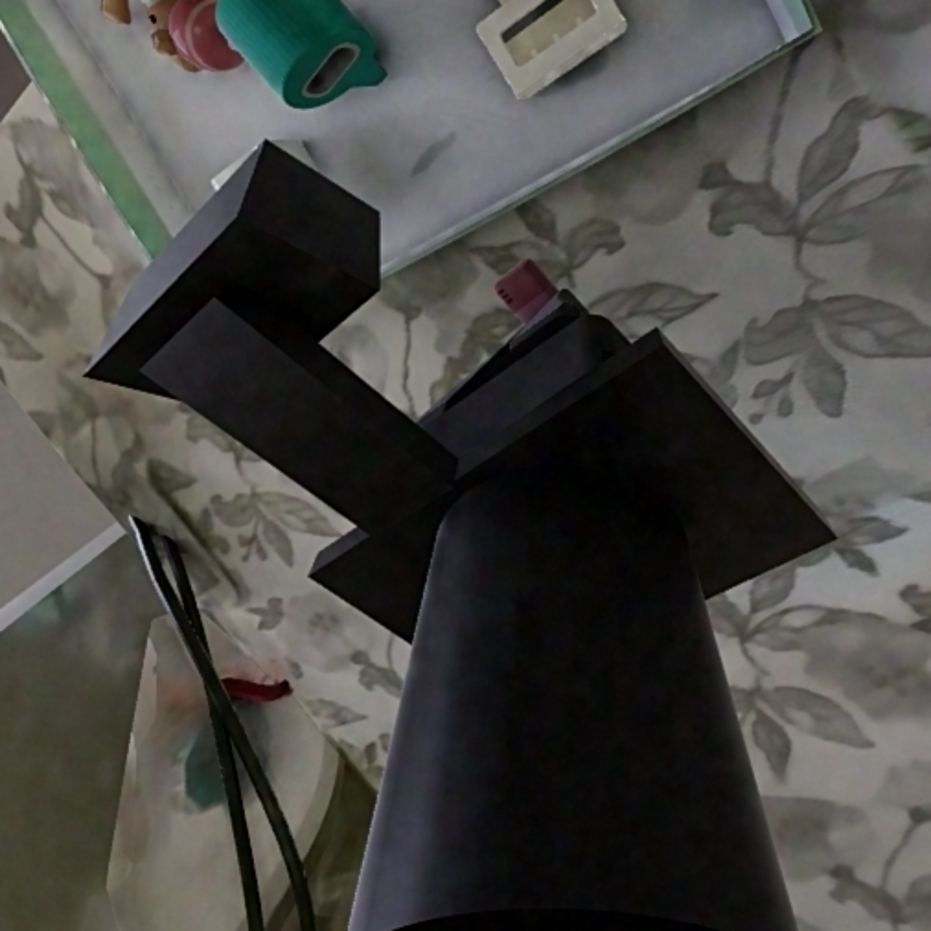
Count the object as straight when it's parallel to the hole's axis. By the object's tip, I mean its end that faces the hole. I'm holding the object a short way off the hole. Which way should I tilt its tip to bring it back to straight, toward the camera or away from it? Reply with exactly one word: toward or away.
away

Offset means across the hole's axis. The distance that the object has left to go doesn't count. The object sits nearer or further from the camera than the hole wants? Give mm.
Further, 11 mm.

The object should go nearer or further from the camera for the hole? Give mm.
Nearer, 11 mm.

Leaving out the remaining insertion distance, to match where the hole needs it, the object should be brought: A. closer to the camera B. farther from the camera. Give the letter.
A
